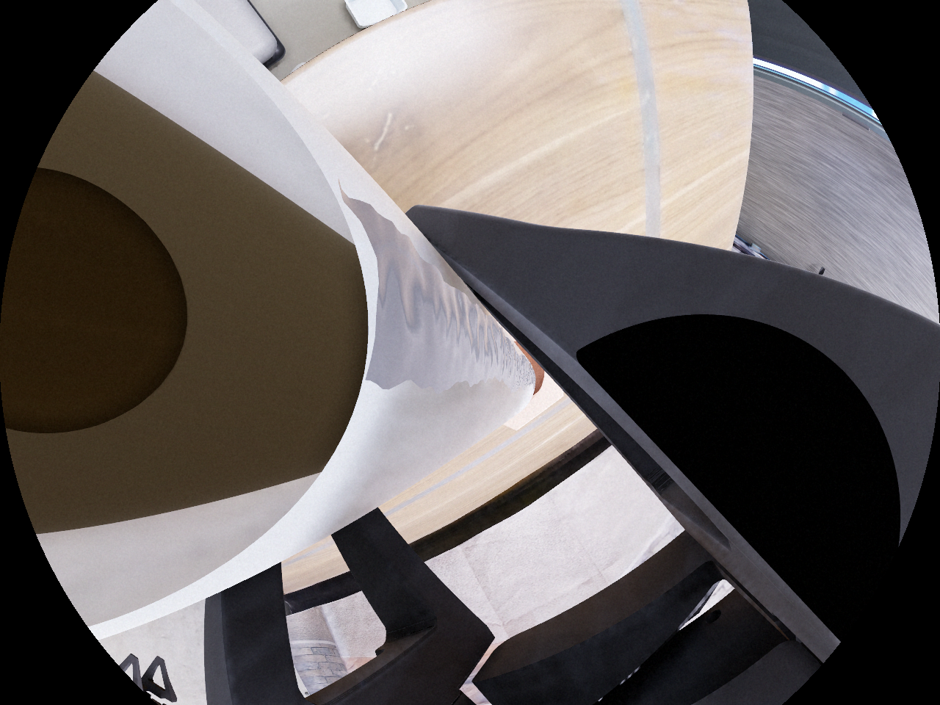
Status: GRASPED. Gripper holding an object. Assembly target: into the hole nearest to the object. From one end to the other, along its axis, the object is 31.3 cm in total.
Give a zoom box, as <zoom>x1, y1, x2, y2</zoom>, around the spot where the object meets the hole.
<zoom>320, 270, 630, 580</zoom>
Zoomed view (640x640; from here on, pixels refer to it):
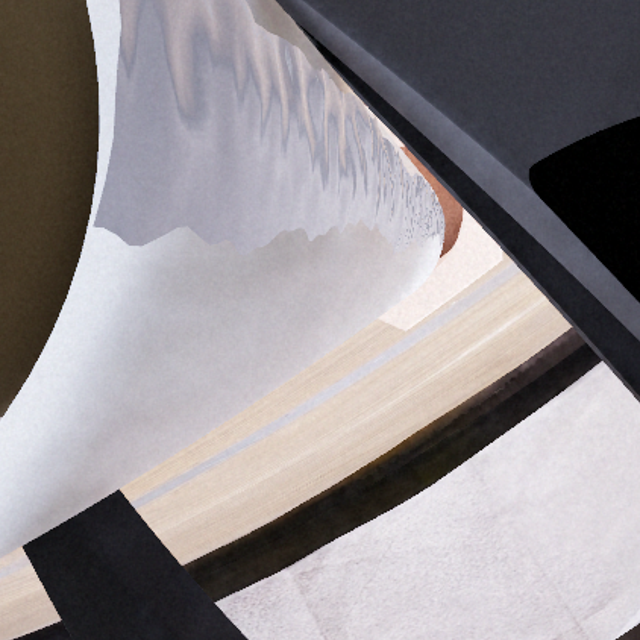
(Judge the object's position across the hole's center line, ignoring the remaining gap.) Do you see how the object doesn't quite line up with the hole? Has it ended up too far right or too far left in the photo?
It's ended up too far left.
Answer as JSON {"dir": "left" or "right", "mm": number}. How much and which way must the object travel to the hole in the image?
{"dir": "right", "mm": 3}
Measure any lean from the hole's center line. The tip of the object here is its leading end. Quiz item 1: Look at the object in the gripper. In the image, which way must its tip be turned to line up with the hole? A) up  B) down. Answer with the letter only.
A
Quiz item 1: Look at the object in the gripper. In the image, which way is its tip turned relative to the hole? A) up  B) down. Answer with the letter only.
B
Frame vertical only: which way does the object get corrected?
Toward the top
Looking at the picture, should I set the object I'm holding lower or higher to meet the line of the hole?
higher
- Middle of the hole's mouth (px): (390,213)
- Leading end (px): (364,230)
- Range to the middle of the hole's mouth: 22.2 cm
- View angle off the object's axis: 9.7 degrees
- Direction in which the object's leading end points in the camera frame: [0.25, 0.11, 0.96]
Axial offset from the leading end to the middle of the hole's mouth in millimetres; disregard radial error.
Can't tell exactly from nearly end-on: roughly 21 to 45 mm. A side view would settle it.
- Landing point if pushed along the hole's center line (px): (381,223)
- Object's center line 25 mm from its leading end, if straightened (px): (345,239)
